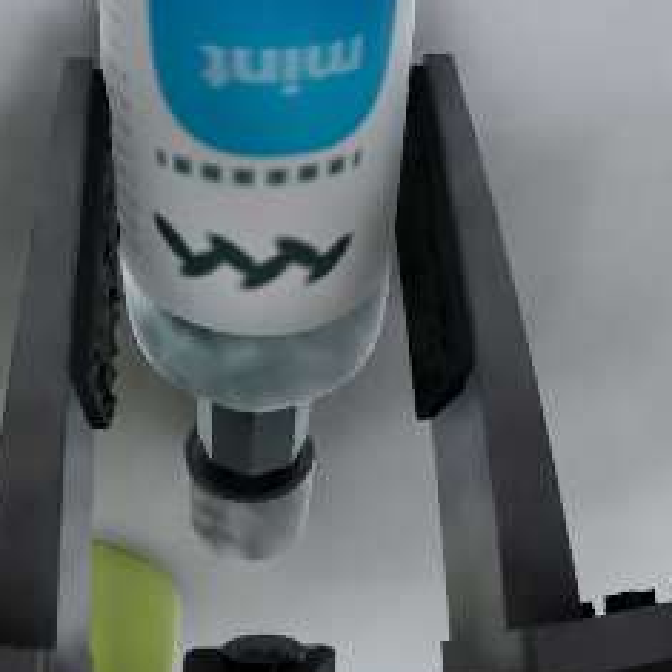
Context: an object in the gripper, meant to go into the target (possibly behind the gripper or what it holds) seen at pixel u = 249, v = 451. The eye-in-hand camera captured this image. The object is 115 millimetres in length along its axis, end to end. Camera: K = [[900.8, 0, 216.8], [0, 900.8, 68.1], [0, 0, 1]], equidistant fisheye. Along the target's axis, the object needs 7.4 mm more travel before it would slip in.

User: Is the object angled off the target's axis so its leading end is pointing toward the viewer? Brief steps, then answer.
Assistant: If it were straight, the object would be seen about 39° from end-on
It's seen about 41° from end-on
Its rear end leans 41 - 39 = 2° away from the viewer, so its leading end points toward the viewer
=> Yes
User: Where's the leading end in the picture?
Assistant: (252, 435)
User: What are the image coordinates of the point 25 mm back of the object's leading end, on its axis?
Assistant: (254, 337)
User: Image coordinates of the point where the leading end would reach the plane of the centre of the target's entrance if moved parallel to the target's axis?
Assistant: (251, 459)
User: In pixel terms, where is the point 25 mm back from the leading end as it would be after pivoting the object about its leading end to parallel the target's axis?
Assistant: (256, 341)
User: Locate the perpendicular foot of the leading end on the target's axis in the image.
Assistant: (250, 427)
